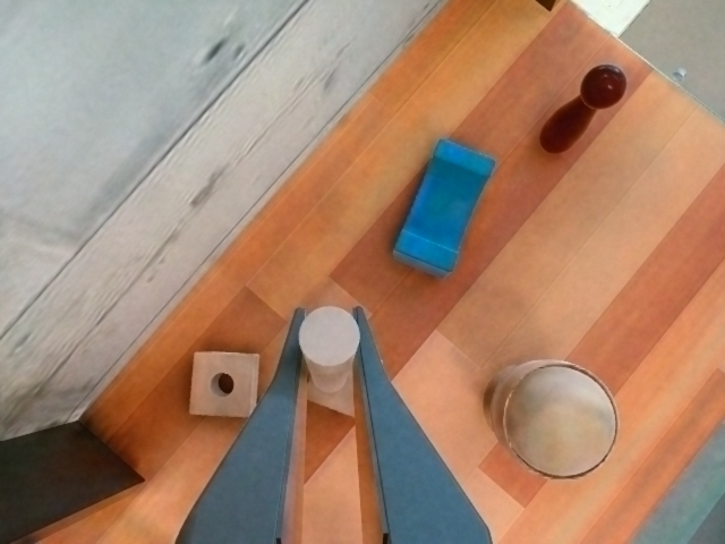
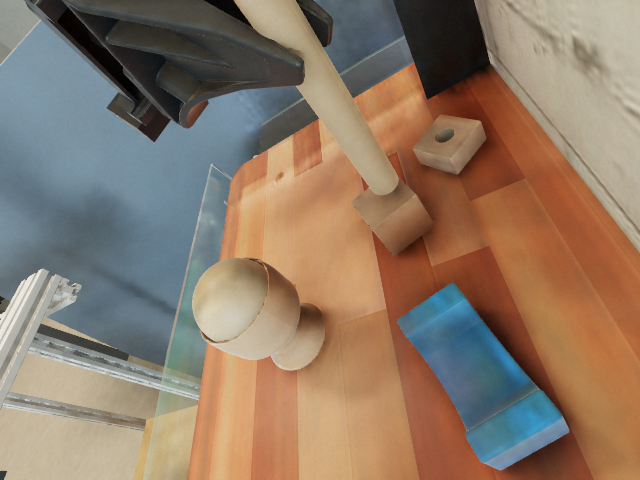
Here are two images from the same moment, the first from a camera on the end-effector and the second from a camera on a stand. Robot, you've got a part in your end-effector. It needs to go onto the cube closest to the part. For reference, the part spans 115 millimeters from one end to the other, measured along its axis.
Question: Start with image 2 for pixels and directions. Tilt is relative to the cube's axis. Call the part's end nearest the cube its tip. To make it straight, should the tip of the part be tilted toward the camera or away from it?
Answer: The tip should be tilted 9.7° toward the camera.
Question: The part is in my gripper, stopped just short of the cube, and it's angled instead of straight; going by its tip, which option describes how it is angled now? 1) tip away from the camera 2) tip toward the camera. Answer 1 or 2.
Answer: 1
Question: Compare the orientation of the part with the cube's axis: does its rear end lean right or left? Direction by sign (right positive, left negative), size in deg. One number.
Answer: 1.3
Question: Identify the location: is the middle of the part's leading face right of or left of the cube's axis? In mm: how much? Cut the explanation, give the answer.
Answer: 6.0 mm right
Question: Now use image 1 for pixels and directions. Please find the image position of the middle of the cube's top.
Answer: (342, 379)
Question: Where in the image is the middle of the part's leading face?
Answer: (329, 375)
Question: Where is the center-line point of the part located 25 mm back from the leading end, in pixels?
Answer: (328, 368)
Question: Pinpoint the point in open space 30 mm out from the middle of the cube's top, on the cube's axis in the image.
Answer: (339, 385)
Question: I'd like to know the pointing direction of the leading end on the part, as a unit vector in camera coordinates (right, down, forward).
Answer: [-0.04, 0.27, 0.96]
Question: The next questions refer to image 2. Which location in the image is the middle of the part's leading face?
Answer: (384, 182)
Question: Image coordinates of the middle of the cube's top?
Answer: (381, 198)
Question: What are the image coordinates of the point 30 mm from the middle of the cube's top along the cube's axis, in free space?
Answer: (355, 162)
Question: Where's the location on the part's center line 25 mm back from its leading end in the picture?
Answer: (367, 155)
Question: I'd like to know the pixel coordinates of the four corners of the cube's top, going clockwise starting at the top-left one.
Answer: (350, 201), (390, 169), (417, 194), (371, 230)
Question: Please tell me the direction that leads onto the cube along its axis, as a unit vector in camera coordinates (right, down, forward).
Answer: [0.54, 0.51, 0.67]
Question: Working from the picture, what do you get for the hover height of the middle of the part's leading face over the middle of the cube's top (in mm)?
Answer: 7.9
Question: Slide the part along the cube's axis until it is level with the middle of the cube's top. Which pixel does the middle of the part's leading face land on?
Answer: (390, 191)
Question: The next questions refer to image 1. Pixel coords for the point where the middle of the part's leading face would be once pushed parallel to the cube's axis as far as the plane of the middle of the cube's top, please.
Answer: (330, 374)
